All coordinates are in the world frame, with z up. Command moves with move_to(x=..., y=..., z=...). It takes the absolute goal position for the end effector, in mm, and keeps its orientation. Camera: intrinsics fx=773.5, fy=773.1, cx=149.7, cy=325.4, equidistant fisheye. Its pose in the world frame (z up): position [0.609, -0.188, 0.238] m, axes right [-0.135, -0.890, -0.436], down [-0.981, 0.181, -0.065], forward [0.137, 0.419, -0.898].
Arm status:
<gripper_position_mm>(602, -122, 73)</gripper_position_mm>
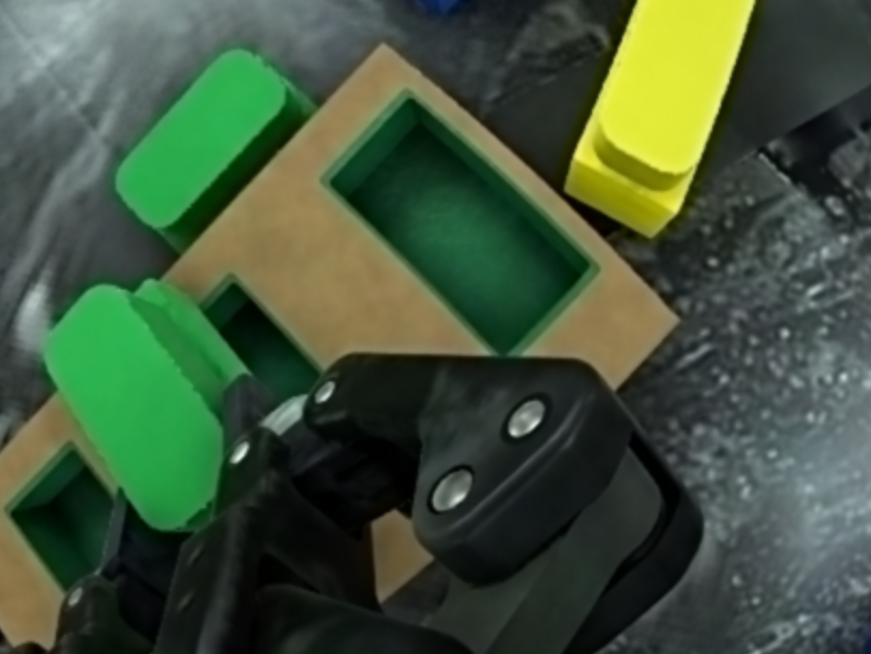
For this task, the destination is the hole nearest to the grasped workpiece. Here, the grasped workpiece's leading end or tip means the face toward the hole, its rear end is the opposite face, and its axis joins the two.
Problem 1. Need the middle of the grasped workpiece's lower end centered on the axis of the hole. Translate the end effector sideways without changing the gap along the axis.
move_to(x=602, y=-135, z=73)
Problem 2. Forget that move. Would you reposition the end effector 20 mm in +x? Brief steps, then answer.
Now at (602, -122, 73)
Move by (20, 0, 0)
x: 602 + 20 = 622
y: -122 + 0 = -122
z: 73 + 0 = 73
=> move_to(x=622, y=-122, z=73)
